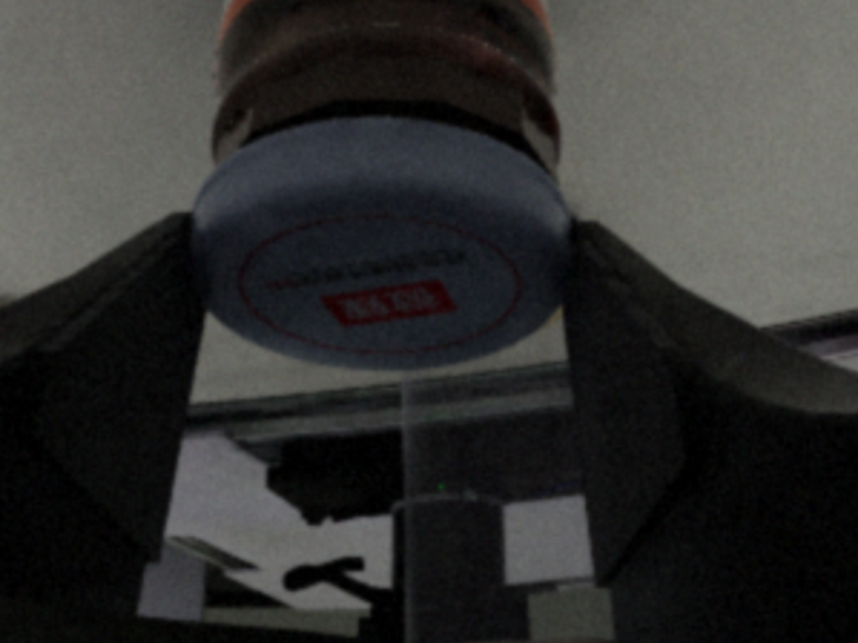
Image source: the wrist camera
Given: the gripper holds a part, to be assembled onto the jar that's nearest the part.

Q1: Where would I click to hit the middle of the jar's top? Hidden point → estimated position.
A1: (385, 211)
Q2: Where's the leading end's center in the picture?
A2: (380, 236)
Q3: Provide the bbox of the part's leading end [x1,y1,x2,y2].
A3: [193, 115, 570, 321]
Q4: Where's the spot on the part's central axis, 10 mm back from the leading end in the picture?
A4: (379, 289)
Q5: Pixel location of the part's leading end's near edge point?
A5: (380, 114)
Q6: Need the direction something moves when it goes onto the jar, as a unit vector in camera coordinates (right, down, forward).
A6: [0.01, -0.80, 0.60]
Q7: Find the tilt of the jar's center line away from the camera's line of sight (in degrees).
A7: 56
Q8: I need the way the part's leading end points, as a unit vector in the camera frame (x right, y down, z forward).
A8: [0.02, -0.80, 0.60]
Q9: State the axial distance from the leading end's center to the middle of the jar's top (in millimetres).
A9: 1.0
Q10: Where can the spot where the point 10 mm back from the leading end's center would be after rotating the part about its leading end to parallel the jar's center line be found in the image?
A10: (380, 288)
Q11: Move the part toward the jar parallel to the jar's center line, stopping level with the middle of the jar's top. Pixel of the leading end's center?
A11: (380, 231)
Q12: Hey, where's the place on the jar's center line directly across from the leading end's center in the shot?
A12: (385, 216)
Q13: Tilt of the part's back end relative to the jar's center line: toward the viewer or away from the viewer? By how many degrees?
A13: 0°
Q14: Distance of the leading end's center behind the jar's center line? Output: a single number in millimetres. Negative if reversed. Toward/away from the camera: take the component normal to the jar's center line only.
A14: 5.9
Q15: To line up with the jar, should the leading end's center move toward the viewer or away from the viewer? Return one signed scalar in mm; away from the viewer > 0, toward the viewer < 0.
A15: -5.9
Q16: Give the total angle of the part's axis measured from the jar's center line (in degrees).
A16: 1
